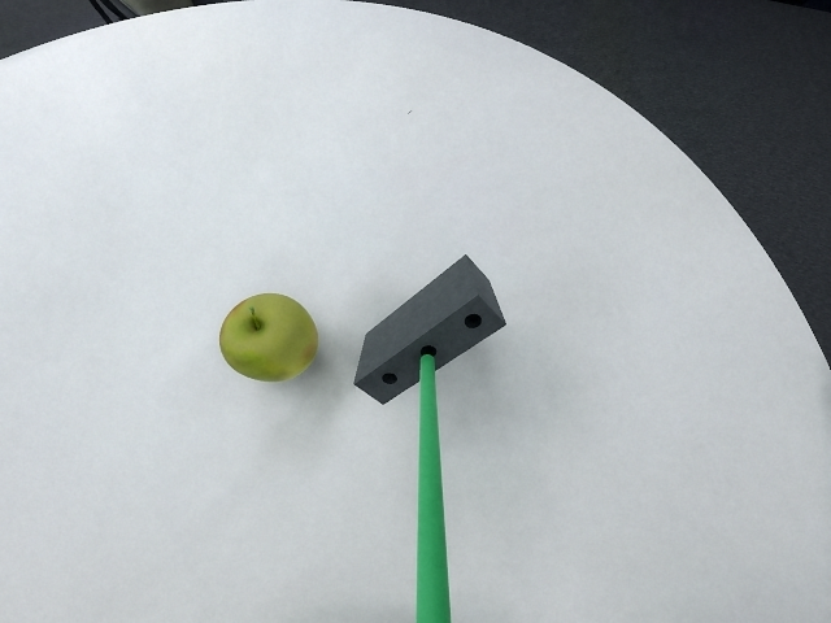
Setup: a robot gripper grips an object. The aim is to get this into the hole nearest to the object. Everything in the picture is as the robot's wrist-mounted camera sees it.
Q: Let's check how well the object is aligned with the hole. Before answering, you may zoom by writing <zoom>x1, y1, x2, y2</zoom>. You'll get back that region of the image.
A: <zoom>350, 300, 480, 430</zoom>
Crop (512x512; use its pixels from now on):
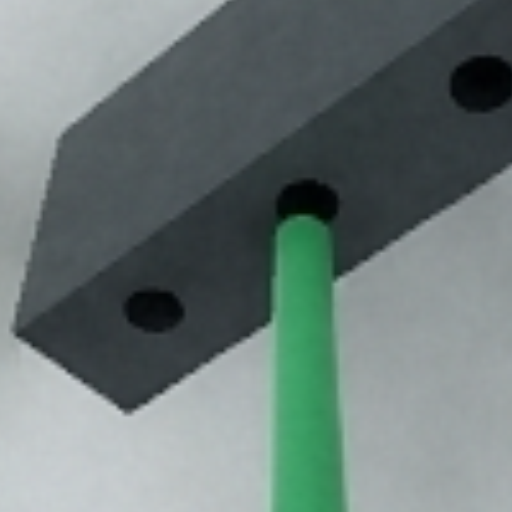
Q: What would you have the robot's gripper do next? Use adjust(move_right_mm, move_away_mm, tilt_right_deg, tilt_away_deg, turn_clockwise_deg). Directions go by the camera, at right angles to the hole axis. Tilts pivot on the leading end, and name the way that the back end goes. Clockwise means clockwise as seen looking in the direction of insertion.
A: adjust(0.8, -0.9, 0, 12, 0)
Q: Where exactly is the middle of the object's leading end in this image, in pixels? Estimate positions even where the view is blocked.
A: [302, 239]
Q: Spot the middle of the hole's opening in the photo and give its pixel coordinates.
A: [307, 205]
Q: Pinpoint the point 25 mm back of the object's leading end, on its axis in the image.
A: [305, 341]
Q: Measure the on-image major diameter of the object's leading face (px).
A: 55
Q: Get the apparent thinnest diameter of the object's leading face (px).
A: 48
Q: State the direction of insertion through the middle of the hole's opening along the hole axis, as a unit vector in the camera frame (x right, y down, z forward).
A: [0.02, -0.55, 0.84]
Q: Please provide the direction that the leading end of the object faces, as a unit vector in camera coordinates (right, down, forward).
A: [0.02, -0.36, 0.93]
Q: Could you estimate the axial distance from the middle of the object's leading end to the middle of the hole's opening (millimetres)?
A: 6.5
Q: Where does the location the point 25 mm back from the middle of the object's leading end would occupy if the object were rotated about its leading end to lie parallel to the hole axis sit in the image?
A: [305, 374]
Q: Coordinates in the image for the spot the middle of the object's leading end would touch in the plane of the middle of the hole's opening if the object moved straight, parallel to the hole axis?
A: [302, 209]
